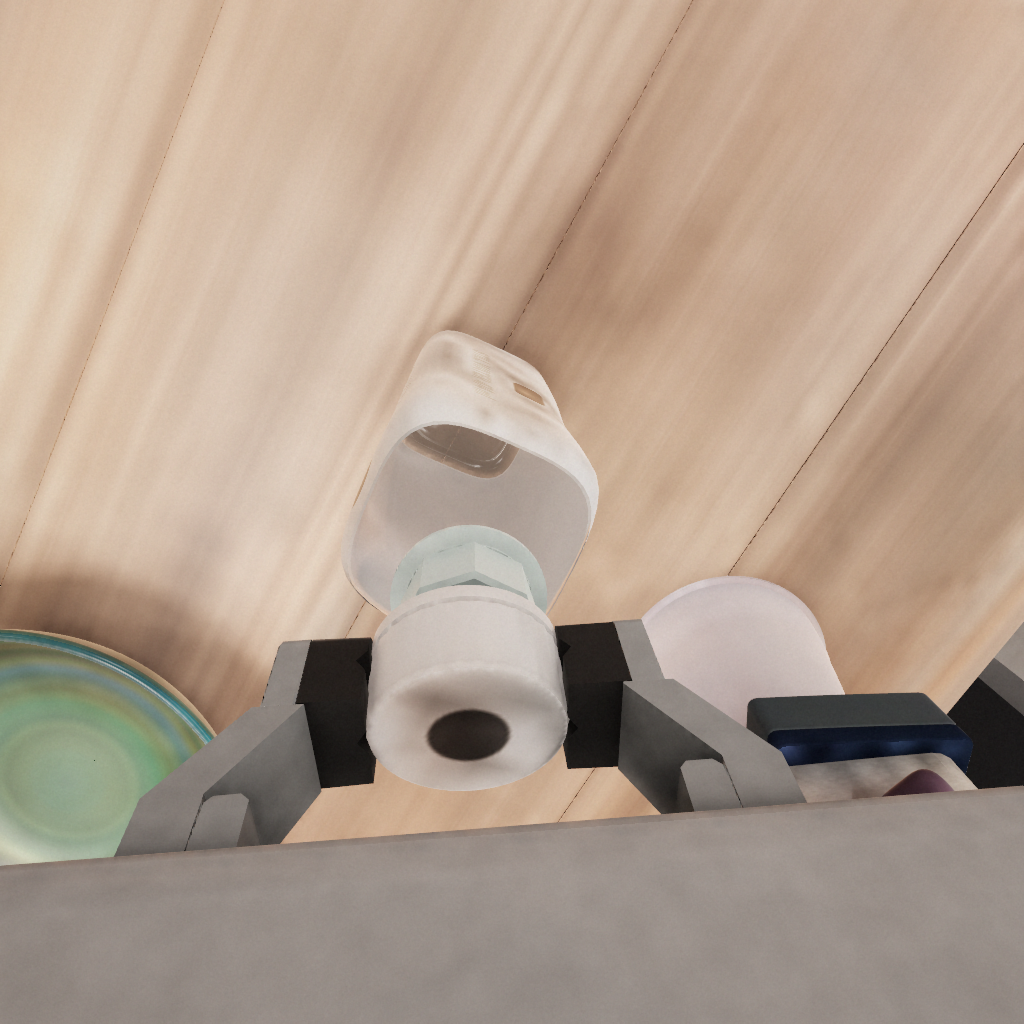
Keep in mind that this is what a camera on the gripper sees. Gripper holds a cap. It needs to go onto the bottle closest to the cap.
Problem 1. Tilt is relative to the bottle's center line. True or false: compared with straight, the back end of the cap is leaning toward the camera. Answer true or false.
false
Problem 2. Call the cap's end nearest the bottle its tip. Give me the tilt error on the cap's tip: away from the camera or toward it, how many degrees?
Toward the camera, 18°
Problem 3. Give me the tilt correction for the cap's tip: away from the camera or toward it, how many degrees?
Away from the camera, 18°
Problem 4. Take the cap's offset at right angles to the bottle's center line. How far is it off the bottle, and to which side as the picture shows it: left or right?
1 mm to the left
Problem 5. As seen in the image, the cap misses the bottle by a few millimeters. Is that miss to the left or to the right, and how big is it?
To the left, 1 mm
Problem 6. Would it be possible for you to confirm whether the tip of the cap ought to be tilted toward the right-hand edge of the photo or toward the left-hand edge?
It ought to be tilted toward the right-hand edge.
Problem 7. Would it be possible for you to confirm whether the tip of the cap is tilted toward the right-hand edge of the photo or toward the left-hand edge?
It is tilted toward the left-hand edge.
